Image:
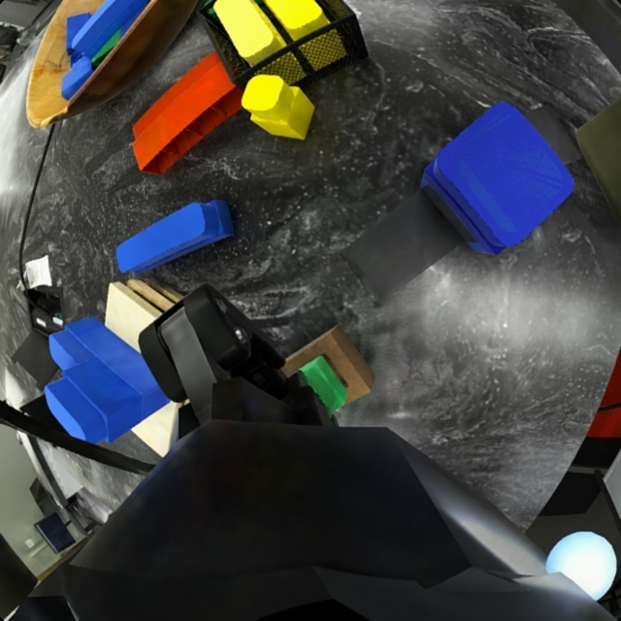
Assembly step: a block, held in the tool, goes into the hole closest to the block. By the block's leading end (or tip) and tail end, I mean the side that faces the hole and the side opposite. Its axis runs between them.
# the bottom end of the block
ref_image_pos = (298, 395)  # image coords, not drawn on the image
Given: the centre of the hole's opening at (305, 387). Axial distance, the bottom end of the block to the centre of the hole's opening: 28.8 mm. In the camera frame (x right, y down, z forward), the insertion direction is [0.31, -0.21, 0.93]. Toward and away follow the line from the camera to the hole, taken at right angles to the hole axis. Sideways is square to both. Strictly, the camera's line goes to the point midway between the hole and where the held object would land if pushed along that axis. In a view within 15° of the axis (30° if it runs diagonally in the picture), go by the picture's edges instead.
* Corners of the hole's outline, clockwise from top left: (265, 388), (324, 352), (349, 386), (288, 418)
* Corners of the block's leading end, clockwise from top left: (252, 397), (321, 354), (348, 392), (277, 430)
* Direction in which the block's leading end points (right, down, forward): [0.22, -0.15, 0.96]
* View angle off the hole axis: 33.3°
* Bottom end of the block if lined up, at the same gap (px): (291, 405)
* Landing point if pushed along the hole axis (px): (310, 378)

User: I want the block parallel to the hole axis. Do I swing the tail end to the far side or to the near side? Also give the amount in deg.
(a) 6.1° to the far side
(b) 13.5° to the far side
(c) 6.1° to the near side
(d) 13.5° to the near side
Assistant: a

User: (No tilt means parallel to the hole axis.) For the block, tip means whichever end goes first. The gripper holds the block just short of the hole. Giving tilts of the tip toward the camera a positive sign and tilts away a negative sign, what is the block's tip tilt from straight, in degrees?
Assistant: -6.1°

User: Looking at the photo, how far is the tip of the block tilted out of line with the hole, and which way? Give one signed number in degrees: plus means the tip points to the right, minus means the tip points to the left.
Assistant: -2.3°

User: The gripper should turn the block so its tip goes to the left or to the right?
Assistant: So the tip goes to the right.

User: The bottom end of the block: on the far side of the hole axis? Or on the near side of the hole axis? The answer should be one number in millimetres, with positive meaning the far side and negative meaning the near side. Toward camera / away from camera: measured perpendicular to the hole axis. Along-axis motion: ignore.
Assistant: -10

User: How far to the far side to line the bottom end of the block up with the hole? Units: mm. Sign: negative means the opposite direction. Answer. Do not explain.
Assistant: 10

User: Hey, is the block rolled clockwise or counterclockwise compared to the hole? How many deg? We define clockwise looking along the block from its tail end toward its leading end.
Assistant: Clockwise, 0.4°

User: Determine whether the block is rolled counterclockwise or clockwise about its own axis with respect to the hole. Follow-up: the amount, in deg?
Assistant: Clockwise, 0.4°
